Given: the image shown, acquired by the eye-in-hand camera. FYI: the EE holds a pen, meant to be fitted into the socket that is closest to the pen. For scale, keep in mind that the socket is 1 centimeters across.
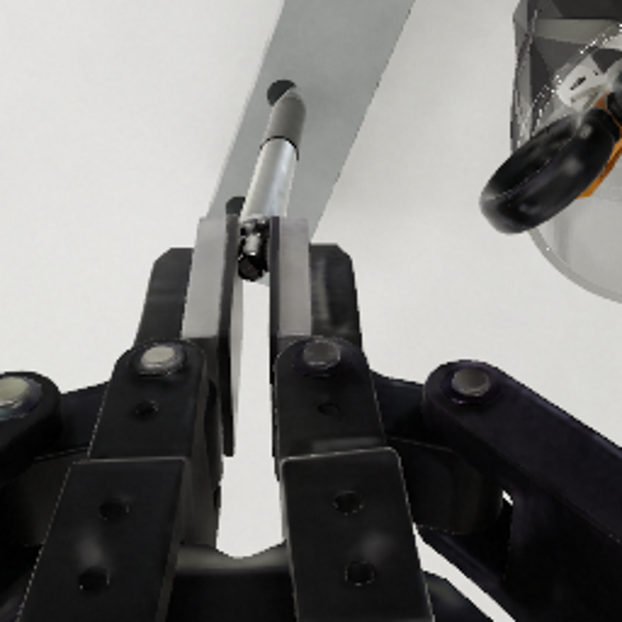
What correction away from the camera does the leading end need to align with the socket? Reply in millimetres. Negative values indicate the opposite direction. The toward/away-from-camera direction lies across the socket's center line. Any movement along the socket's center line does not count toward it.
+4.3
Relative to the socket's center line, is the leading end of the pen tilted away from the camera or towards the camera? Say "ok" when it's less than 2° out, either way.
Away
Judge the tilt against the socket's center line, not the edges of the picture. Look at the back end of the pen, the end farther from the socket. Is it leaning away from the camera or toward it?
Toward it
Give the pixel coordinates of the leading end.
(295, 89)
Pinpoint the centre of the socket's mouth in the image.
(284, 96)
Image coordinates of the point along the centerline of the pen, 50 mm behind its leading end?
(283, 134)
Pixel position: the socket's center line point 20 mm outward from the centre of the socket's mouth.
(277, 125)
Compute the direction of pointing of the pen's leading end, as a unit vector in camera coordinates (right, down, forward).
[0.01, -0.38, 0.92]
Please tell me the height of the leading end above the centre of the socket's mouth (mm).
3.9 mm
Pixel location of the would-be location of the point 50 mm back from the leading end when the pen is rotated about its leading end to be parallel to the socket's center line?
(278, 172)
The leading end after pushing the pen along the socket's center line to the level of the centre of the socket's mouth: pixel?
(296, 84)
